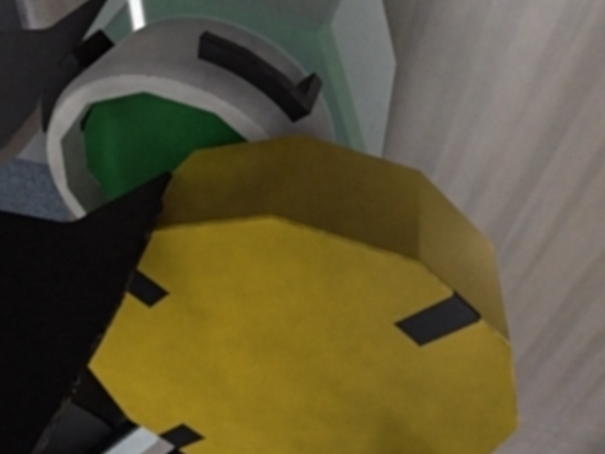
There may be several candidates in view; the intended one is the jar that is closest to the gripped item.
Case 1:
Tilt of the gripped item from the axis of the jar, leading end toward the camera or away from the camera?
Away
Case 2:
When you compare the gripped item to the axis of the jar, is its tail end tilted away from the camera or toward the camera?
Toward
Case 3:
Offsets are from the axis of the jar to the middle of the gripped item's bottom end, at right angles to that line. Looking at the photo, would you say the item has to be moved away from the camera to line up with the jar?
No
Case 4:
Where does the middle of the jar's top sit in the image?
(174, 199)
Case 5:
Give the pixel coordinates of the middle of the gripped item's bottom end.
(306, 294)
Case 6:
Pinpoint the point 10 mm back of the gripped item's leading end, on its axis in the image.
(294, 343)
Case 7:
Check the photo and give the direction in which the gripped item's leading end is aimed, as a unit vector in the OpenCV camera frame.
[0.19, -0.56, 0.81]
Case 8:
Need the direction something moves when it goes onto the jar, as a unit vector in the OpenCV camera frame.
[0.21, -0.62, 0.76]
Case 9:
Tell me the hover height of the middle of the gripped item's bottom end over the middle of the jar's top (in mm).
2.4
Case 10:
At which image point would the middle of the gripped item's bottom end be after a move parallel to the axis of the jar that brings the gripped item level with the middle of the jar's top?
(309, 283)
